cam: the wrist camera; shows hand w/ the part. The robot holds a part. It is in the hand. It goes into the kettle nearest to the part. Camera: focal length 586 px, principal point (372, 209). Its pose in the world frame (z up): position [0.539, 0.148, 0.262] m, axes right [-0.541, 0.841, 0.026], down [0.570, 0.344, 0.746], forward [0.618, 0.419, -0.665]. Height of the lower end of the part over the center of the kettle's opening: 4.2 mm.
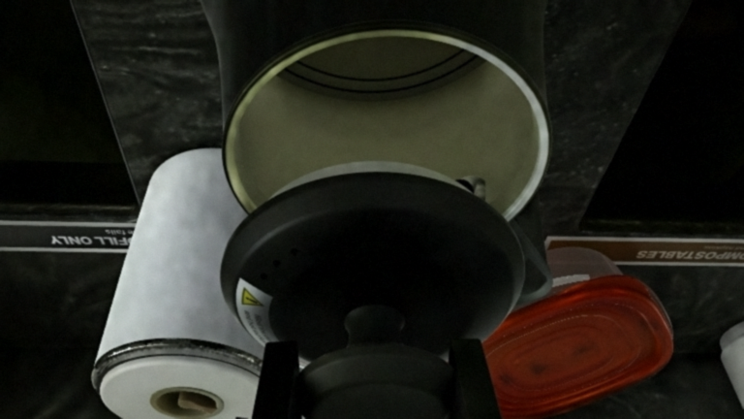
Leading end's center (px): (371, 253)
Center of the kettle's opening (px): (387, 171)
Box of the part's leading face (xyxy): [247, 160, 495, 323]
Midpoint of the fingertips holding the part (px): (375, 366)
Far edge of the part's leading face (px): (376, 323)
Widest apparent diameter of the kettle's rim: 306 px
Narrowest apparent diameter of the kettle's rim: 223 px
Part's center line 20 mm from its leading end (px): (374, 313)
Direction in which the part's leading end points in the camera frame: [-0.03, -0.71, 0.71]
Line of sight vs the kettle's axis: 45 deg
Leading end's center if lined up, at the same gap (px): (387, 183)

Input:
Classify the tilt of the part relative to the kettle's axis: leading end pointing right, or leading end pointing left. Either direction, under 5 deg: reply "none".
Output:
none

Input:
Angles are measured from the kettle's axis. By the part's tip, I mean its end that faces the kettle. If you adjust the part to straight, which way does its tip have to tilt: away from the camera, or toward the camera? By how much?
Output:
Toward the camera, 3 degrees

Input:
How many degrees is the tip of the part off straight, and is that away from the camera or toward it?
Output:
3°, away from the camera

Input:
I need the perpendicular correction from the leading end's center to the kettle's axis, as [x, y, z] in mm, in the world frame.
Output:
[-25.7, -11.9, 0.0]

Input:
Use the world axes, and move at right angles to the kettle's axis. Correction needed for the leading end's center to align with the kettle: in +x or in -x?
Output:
-x

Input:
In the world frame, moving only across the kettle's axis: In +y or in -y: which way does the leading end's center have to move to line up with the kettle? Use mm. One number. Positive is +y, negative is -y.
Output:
-11.9

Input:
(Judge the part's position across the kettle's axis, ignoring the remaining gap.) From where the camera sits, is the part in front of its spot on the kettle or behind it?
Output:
behind

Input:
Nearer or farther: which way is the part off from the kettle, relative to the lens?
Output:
Farther

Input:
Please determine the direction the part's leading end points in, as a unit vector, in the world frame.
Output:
[0.05, 0.03, -1.00]

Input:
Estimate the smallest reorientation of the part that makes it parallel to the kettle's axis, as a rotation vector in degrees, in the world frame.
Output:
[-2, 3, 0]
